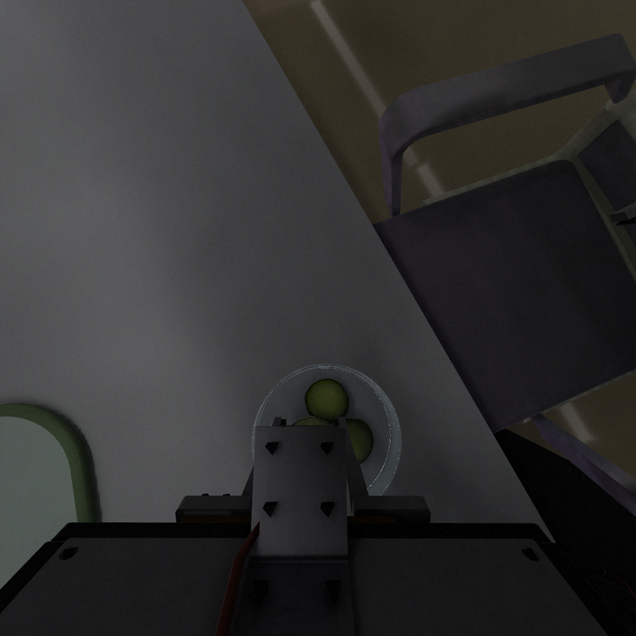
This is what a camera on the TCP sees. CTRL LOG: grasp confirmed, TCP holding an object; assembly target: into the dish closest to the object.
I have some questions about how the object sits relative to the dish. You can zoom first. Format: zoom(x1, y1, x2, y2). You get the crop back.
zoom(130, 240, 460, 570)
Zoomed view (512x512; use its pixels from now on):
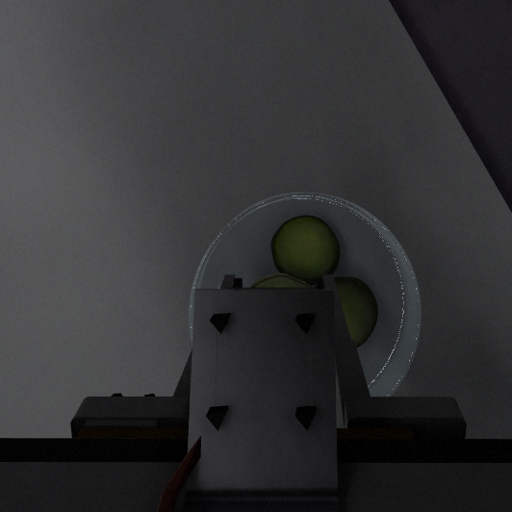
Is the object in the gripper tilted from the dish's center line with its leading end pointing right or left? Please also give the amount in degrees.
4° right
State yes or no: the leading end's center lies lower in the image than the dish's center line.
No
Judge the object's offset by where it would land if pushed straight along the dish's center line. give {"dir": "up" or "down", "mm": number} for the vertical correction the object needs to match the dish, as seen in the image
{"dir": "down", "mm": 1.1}
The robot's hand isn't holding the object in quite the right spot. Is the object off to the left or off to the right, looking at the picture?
It's off to the left.
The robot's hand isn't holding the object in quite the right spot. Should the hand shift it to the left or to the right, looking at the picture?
It should shift it to the right.
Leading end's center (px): (279, 310)
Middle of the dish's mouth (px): (306, 311)
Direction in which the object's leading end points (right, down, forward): [0.00, 0.16, 0.99]
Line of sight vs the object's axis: 13°
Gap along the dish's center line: 2.3 mm
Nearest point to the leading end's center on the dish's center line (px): (307, 312)
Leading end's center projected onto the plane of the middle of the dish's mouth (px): (278, 309)
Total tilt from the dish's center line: 4°
